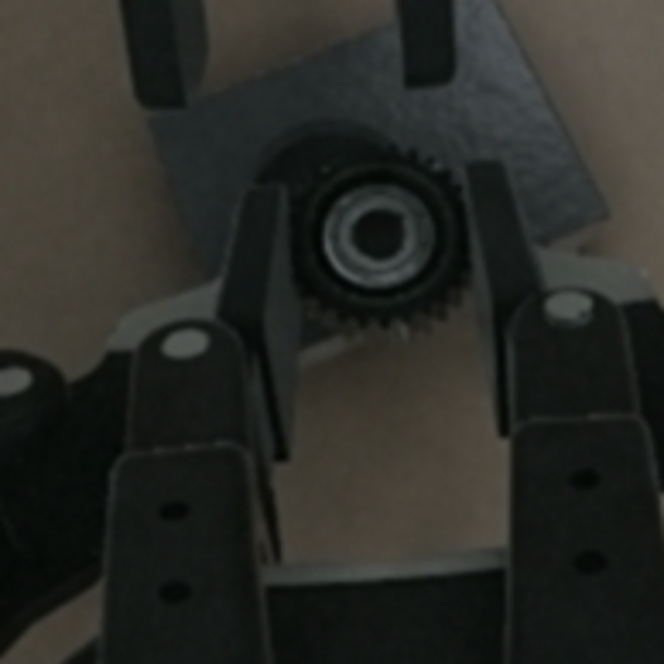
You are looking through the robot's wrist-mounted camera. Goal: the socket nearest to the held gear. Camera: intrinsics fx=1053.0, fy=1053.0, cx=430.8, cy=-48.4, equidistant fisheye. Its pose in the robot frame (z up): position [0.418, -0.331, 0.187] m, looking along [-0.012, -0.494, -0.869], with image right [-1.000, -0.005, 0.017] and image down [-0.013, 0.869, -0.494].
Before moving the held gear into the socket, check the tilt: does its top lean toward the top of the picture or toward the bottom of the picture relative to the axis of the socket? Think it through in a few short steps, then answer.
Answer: Bottom at [383, 258]
10 mm back along its center line: [379, 237]
If it were straight, that would be at [381, 242]
The difference has a component of 5.5 px toward the top of the picture
At about 6.73 px/mm, that's 5.5 / 6.73 = 0.8 mm
Its top leans asin(0.8 / 10) = 5° that way, so its bottom points toward the bottom of the picture
Final answer: Up

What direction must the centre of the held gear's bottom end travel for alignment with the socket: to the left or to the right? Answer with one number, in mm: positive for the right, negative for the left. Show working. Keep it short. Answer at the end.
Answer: Bottom at [383, 258], socket at [329, 201]
Gap along the axis ≈ 13.4 mm
Pushed straight in, it lands at [385, 276]
Its miss has a component of 57.4 px to the right
Scale that way ≈ 6.04 px/mm
Offset = 57.4 / 6.04 = 9.5 mm
Final answer: -9.5

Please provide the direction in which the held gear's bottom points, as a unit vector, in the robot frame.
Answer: [-0.03, 0.08, -1.00]

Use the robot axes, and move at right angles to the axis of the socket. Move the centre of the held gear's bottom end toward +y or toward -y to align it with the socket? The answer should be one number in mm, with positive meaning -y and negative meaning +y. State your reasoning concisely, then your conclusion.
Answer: Move to the right ≈ -9.5 mm, along [-1.00, -0.01, 0.00]
Move toward the bottom of the picture ≈ -12.7 mm, along [-0.01, 1.00, 0.00]
y: -9.5 × -0.01 + -12.7 × 1.0 = -12.6 mm
Final answer: 12.6

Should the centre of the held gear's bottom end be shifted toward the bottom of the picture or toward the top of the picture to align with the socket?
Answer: Up

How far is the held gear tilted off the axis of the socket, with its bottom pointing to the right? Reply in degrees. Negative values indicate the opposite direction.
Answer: 2

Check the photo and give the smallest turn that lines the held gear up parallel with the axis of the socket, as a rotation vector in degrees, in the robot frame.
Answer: [-5, -2, 0]
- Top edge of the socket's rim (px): [332, 118]
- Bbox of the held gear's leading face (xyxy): [289, 171, 477, 348]
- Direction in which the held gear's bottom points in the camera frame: [0.02, 0.56, 0.83]
